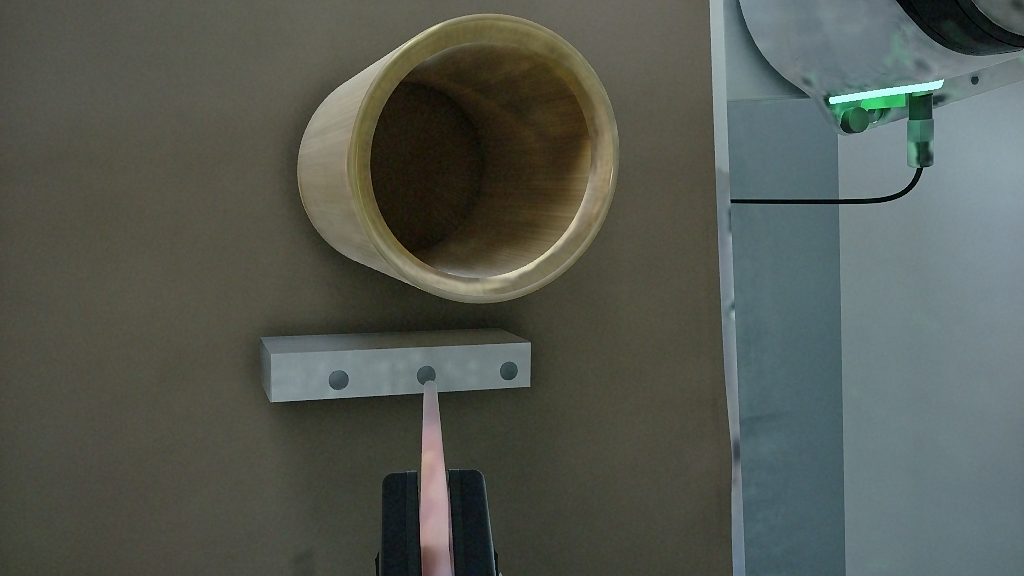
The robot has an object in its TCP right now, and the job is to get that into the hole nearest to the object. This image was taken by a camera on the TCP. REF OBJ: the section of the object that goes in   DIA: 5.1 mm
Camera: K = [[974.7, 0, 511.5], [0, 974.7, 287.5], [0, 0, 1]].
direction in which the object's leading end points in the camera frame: [-0.09, -0.08, 0.99]
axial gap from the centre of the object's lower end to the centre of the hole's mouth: 2.9 mm
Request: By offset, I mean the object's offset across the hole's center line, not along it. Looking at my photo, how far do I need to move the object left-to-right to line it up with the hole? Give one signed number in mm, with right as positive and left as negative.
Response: -0.8 mm
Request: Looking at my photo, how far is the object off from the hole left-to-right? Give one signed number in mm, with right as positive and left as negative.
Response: +0.8 mm
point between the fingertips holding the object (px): (433, 513)
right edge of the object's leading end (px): (436, 385)
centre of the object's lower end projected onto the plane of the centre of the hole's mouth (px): (428, 384)
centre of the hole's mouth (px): (426, 375)
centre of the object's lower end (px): (430, 385)
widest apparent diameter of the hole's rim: 20 px
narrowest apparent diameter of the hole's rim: 19 px
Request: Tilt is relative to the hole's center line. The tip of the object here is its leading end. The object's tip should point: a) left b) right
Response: a
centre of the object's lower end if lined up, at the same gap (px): (428, 376)
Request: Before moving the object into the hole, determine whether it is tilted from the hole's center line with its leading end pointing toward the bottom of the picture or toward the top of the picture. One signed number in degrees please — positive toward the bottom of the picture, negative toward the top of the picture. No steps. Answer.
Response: +1
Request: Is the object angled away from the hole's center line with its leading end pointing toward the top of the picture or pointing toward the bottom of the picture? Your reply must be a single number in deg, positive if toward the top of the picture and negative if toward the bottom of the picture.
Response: -1
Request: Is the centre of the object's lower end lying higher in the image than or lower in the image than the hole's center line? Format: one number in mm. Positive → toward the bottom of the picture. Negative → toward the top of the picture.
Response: +3.5
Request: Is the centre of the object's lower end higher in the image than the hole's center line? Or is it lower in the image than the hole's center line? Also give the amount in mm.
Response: lower, 3.5 mm
